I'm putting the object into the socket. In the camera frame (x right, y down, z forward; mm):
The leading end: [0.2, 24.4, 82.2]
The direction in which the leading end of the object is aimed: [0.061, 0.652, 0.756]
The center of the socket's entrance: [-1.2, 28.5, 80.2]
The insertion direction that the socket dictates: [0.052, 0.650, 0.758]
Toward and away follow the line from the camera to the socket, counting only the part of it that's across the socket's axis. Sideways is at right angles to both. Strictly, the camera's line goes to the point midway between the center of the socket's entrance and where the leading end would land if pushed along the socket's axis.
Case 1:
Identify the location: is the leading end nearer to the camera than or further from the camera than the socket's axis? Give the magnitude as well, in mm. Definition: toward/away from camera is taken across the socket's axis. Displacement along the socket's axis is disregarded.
further, 4.1 mm
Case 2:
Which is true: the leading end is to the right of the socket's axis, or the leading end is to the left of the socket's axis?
right
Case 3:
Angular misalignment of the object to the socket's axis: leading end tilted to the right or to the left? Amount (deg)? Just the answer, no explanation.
0 degrees
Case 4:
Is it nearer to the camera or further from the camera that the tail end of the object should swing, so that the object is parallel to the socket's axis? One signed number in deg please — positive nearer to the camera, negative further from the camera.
0
